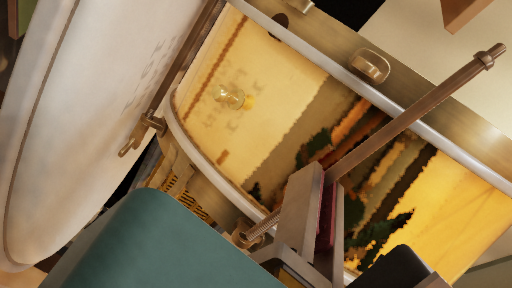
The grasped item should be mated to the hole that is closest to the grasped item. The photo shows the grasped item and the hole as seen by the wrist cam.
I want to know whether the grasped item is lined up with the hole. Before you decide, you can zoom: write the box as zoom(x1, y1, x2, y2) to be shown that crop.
zoom(190, 188, 290, 288)
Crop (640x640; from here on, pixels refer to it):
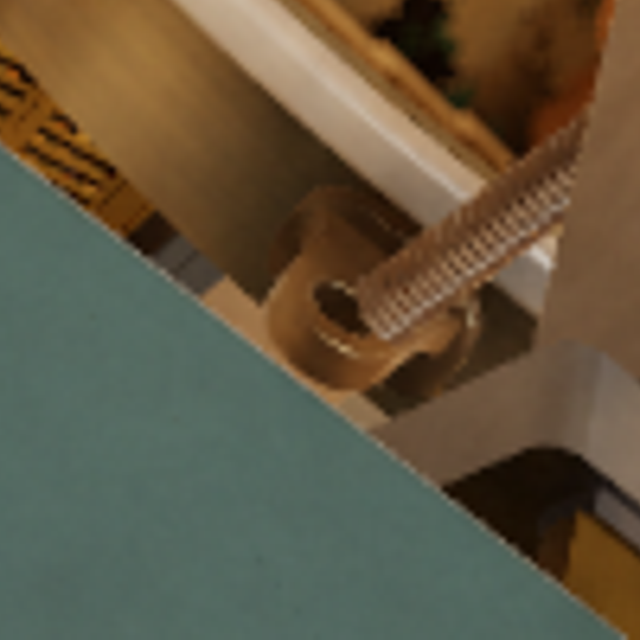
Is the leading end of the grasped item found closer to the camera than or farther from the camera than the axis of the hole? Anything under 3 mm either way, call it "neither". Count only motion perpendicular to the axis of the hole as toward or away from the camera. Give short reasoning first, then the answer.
Leading end at (376, 316), hole at (345, 307)
Gap along the axis ≈ 6.2 mm
Pushed straight in, it lands at (337, 369)
Its miss has a component of 54.6 px closer to the camera
Scale that way ≈ 5.61 px/mm
Offset = 54.6 / 5.61 = 9.7 mm
Answer: Closer
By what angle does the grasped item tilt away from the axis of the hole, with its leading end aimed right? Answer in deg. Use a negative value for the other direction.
-15
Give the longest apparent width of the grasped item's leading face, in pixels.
76 px
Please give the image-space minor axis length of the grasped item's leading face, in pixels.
37 px
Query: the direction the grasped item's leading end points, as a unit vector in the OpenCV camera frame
[-0.72, 0.62, 0.33]
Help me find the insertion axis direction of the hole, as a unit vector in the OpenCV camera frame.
[-0.54, 0.80, 0.26]
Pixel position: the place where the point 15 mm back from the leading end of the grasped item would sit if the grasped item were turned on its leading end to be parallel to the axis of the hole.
(472, 183)
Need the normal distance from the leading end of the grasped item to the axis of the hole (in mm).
10.1 mm
